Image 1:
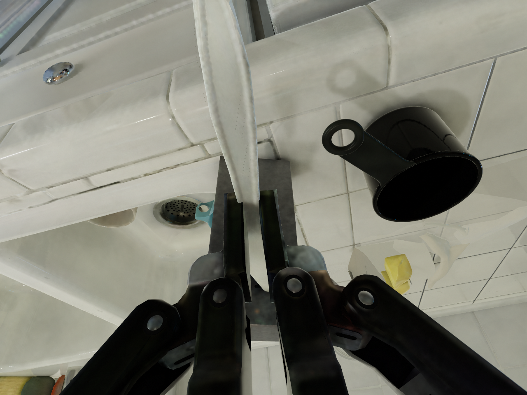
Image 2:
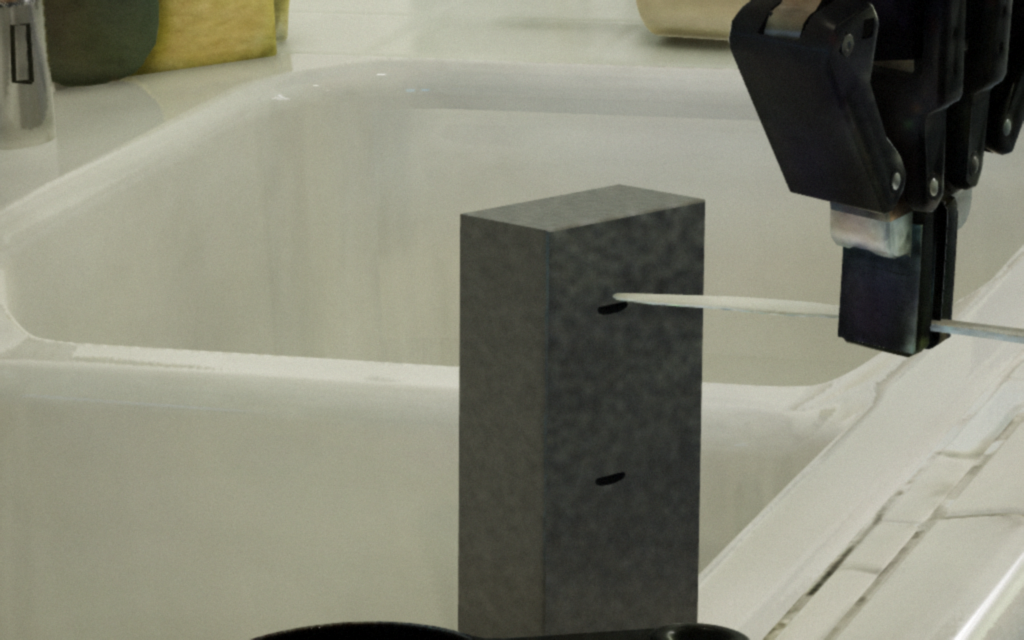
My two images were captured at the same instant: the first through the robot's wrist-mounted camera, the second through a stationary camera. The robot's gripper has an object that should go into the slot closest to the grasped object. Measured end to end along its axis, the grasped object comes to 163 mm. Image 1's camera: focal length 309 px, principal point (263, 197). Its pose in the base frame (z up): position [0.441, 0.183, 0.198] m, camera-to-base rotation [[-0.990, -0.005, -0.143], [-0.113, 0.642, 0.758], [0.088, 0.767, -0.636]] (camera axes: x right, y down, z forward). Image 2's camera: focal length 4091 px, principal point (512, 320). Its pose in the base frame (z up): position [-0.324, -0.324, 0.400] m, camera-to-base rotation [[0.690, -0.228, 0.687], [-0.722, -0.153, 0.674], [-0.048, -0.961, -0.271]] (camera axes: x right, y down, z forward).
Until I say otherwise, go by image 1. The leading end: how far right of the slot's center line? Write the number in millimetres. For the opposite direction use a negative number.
+4.1
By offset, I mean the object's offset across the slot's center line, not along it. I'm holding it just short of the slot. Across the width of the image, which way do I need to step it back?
To the left.
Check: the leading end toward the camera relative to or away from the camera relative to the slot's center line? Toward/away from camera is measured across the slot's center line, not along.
toward
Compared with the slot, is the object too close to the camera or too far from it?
Too close
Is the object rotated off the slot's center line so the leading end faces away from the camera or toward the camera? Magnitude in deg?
away, 4 deg
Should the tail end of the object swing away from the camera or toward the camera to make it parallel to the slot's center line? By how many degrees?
away, 4 deg
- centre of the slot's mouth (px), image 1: (263, 286)
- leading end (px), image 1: (268, 291)
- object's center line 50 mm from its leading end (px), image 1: (261, 250)
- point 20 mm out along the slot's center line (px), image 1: (267, 271)
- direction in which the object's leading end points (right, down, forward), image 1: [0.08, 0.63, 0.77]
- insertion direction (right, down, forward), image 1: [-0.11, 0.64, 0.76]
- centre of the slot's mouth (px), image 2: (612, 308)
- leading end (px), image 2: (613, 295)
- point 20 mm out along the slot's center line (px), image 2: (671, 320)
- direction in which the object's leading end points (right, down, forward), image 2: [-0.84, -0.11, 0.53]
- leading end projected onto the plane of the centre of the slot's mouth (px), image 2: (604, 293)
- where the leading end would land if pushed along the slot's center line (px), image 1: (268, 293)
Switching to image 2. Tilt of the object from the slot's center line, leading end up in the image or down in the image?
down
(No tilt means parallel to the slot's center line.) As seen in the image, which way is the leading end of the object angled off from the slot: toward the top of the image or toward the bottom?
bottom
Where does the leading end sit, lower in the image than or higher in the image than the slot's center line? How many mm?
higher, 3.4 mm
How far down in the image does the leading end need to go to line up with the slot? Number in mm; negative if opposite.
+3.4
